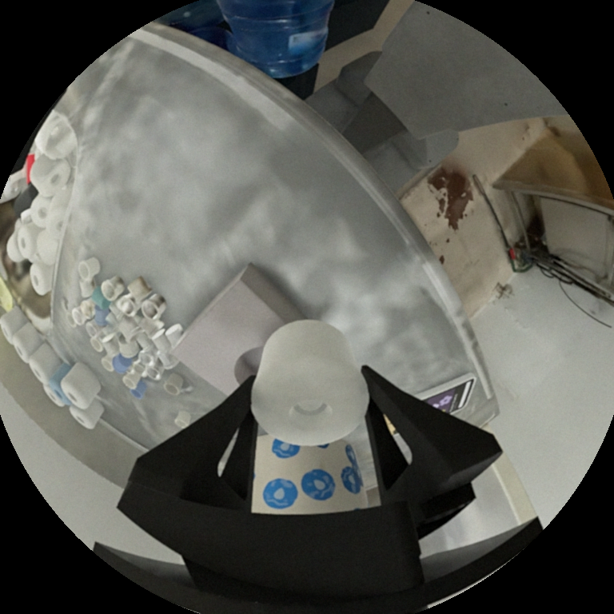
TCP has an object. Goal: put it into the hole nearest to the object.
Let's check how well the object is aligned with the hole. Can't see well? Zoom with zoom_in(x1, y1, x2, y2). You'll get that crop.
zoom_in(130, 130, 440, 440)
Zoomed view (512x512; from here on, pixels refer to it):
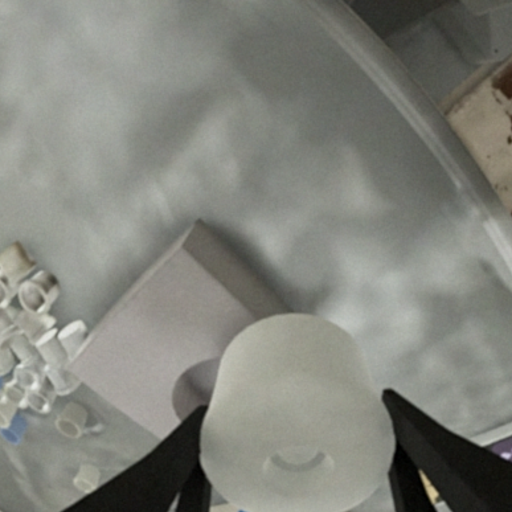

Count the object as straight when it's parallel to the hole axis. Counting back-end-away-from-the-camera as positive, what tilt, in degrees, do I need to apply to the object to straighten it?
8 degrees

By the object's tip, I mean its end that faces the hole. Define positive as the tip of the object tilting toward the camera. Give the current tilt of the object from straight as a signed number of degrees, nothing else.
-8

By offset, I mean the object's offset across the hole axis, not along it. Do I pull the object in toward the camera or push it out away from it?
Push it out away from the camera, 29 mm.

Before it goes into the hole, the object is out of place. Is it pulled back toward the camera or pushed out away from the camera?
Pulled back

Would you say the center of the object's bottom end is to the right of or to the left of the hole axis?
right

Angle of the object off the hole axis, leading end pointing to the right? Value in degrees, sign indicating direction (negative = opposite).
+2

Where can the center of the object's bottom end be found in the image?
(293, 382)

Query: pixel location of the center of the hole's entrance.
(234, 407)

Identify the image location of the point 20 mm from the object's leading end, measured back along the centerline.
(295, 414)

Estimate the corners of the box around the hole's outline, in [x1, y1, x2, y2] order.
[171, 356, 299, 447]

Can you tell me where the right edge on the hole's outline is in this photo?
(299, 408)

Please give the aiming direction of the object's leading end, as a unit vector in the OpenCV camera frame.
[-0.03, -0.32, 0.95]

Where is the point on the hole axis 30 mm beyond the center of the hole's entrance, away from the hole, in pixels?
(230, 458)

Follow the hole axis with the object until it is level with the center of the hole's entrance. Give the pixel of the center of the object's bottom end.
(291, 358)
